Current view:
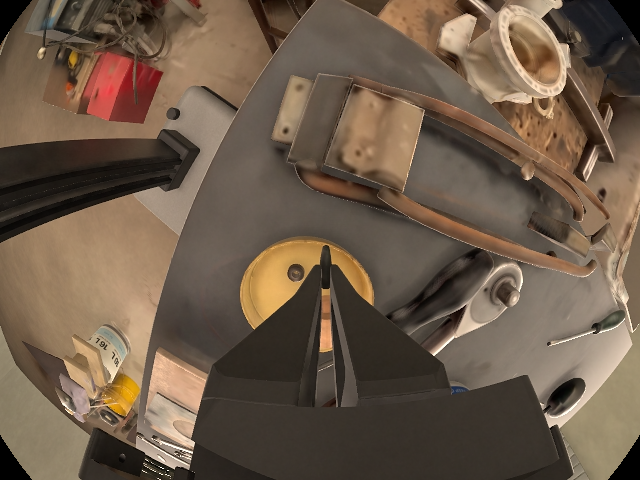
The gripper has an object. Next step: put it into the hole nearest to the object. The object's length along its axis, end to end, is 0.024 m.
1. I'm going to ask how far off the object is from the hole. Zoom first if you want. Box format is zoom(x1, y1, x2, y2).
zoom(260, 230, 400, 370)
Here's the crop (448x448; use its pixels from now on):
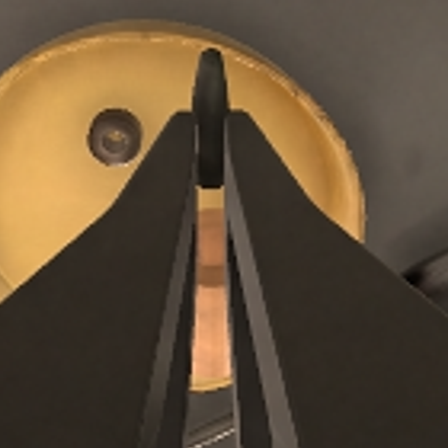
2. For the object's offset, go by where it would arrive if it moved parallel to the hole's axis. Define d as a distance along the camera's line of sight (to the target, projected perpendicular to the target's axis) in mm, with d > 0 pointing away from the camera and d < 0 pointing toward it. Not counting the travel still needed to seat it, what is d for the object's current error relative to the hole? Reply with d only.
-3.9
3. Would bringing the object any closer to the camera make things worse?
Yes
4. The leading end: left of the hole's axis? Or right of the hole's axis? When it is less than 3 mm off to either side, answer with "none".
none
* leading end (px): [210, 179]
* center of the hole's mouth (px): [212, 246]
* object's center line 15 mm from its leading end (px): [210, 104]
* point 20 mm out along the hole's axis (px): [211, 156]
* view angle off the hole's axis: 43 deg
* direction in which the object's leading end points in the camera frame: [0.02, 0.80, 0.60]
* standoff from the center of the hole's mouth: 18.8 mm
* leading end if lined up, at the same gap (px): [212, 162]
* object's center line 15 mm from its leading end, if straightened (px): [209, 99]
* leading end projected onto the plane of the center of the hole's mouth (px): [211, 263]
